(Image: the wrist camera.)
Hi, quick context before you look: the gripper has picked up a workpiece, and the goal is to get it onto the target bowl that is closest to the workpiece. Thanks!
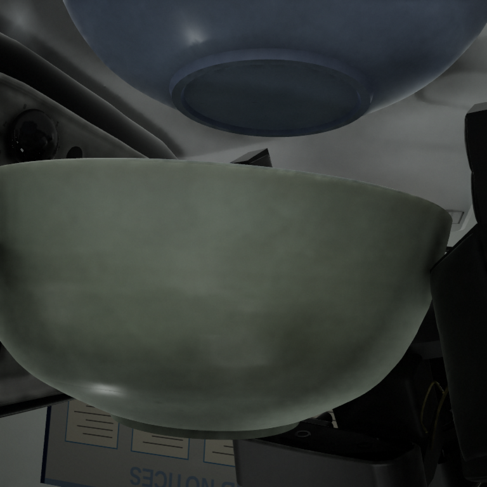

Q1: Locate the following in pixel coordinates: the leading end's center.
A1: (216, 215)

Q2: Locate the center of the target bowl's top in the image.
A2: (269, 105)

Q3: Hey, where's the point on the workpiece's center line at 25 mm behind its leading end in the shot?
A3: (210, 299)

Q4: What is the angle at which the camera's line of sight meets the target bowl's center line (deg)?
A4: 68

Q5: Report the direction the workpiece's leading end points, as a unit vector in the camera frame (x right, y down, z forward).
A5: [0.06, -0.99, 0.10]

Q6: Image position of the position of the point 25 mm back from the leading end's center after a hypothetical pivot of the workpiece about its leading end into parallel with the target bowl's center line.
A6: (211, 299)

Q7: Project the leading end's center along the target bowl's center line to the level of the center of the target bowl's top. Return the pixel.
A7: (221, 123)

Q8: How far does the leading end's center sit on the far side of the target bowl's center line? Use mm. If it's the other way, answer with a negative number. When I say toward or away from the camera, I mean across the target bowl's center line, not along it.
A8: 16.0

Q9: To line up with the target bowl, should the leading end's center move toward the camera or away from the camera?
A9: toward

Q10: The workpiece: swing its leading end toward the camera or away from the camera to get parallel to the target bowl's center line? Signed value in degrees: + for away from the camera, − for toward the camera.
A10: 1

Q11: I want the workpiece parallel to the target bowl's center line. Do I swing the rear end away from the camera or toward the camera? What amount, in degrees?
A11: 1 degree toward

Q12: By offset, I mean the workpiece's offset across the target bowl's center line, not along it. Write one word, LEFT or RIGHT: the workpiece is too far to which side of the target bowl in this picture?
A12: LEFT

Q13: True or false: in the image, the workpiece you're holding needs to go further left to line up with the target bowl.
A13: False

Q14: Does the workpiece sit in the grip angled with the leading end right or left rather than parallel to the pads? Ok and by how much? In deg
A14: 0 degrees
